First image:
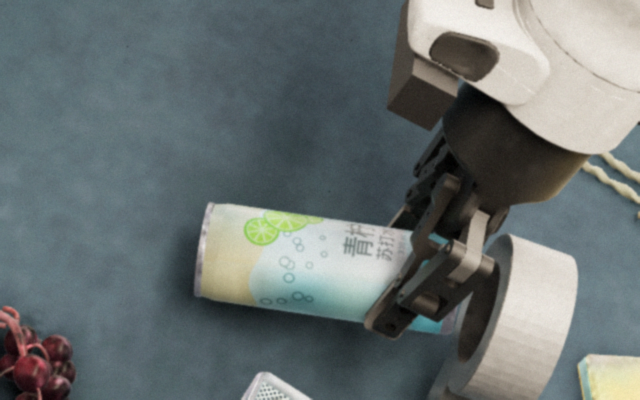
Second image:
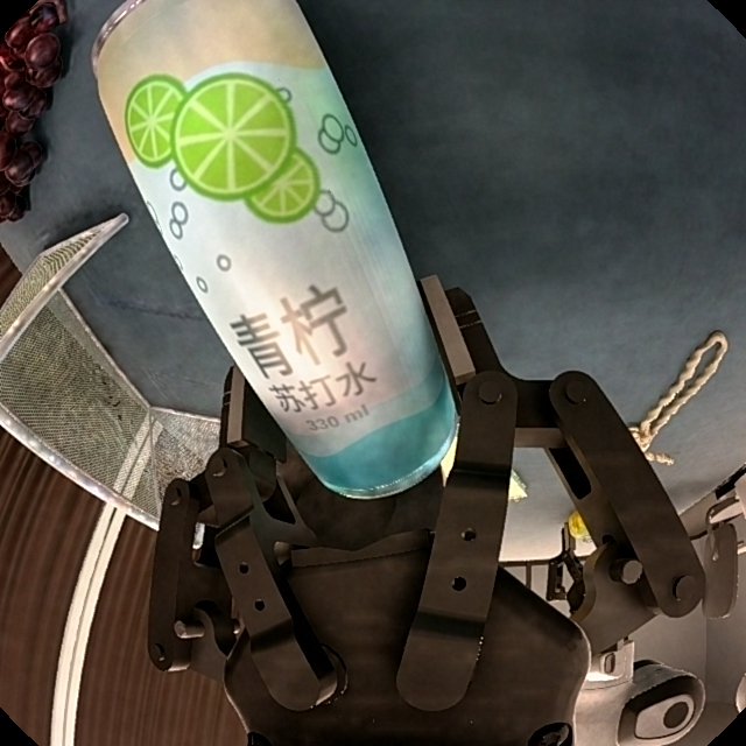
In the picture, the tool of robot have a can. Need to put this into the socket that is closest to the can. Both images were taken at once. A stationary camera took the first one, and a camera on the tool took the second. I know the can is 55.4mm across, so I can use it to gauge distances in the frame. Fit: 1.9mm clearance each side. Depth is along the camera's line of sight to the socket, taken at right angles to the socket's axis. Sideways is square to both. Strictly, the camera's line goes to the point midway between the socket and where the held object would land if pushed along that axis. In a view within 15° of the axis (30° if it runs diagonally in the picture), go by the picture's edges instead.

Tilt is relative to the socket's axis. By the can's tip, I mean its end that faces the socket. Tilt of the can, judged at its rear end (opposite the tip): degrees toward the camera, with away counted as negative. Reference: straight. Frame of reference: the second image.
-12°
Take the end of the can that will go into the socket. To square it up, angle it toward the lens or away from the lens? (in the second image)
Away from the lens
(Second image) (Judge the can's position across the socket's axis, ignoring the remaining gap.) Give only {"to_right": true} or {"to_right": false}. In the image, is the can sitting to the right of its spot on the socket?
{"to_right": true}
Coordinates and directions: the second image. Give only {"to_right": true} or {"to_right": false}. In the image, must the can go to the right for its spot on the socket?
{"to_right": false}
